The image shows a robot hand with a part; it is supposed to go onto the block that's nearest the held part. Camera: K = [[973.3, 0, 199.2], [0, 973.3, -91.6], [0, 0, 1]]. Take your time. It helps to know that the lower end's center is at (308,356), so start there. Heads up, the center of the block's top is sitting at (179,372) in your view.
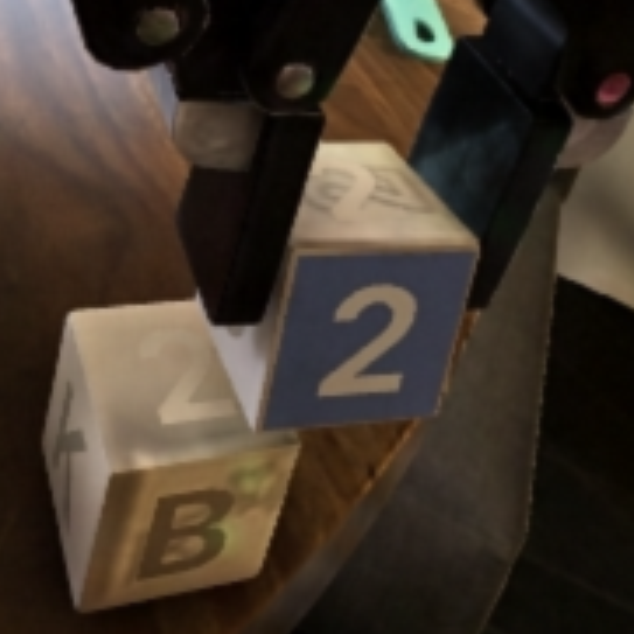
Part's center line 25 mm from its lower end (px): (340,214)
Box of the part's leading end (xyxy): [192, 292, 439, 438]
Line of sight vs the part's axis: 53.8 deg
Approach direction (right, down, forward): [-0.20, 0.91, 0.35]
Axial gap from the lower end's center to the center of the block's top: 4.0 mm
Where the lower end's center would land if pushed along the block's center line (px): (302,376)

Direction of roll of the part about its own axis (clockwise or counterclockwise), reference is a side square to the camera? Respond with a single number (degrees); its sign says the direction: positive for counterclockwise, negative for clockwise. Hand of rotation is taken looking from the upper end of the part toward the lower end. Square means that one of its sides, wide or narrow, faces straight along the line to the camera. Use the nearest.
30.8

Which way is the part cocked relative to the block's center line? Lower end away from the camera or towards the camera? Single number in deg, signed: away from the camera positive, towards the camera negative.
-6.8

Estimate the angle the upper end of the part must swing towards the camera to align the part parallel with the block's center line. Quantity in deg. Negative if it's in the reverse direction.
6.8

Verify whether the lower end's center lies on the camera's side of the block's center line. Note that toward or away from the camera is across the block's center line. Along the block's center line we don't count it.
No

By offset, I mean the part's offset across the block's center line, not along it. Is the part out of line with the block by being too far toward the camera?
No

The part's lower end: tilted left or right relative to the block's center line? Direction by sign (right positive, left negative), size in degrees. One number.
4.0

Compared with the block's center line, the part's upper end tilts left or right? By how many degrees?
Left, 4.0 deg

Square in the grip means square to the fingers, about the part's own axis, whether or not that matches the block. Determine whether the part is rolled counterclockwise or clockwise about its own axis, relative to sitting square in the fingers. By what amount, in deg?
Clockwise, 1.0 deg
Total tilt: 7.9 deg
